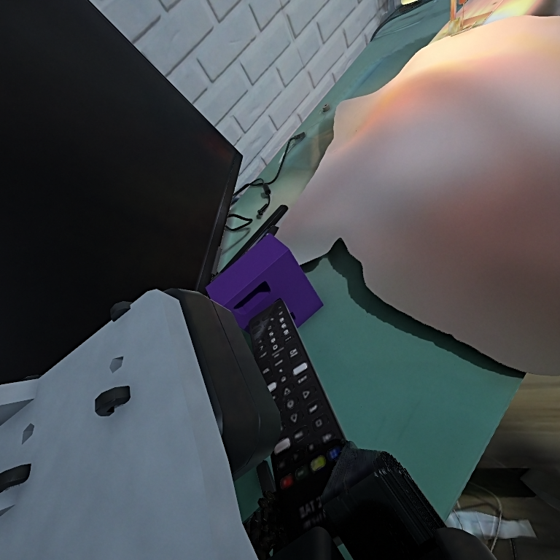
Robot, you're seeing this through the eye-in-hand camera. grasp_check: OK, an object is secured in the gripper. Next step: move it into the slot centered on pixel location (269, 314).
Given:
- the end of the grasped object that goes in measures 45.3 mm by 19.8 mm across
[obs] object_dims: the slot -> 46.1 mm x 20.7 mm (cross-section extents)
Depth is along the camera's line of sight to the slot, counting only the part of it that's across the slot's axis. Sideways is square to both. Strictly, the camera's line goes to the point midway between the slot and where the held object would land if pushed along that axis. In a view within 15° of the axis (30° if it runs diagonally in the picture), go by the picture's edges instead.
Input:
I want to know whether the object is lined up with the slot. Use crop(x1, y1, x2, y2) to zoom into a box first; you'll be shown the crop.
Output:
crop(160, 230, 440, 510)
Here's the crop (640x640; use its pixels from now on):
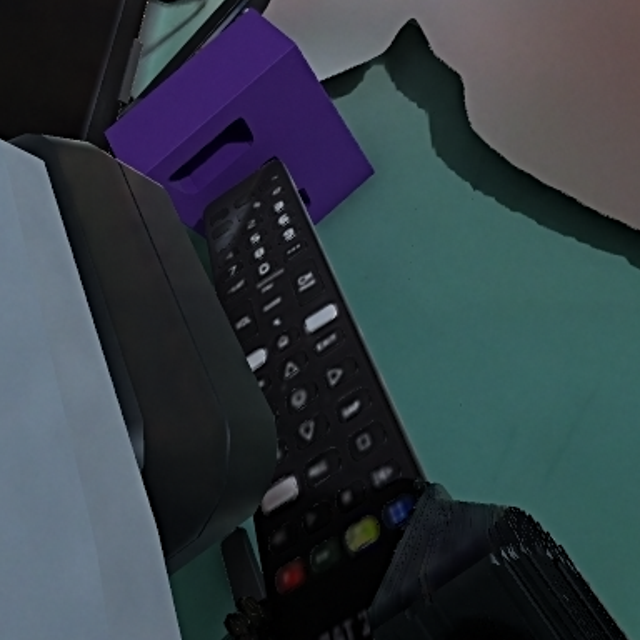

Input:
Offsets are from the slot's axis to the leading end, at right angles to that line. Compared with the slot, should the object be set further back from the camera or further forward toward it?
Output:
Further back

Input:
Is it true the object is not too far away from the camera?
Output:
Yes

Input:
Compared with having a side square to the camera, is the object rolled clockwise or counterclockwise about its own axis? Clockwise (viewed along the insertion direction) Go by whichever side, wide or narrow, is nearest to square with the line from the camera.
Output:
counterclockwise

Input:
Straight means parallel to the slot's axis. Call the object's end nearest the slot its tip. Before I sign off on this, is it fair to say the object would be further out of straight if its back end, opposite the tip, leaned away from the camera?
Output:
No

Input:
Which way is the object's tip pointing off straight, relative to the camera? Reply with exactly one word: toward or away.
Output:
away

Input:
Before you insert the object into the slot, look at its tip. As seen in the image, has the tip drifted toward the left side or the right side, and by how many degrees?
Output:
The right side, 11 degrees

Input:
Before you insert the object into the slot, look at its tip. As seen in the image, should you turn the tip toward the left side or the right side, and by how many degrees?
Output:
The left side, 11 degrees

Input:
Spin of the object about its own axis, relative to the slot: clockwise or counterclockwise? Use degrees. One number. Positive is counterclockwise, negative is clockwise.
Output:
0

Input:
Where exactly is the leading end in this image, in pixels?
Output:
(249, 192)

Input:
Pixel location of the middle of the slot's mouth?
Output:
(249, 192)

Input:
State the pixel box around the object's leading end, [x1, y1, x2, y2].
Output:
[206, 159, 287, 222]

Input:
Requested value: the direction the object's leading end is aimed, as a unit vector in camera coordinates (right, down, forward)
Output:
[-0.22, -0.45, 0.86]

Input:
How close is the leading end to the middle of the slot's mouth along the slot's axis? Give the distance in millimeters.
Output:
15.2 mm

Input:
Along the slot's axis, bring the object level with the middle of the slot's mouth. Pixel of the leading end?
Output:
(235, 173)
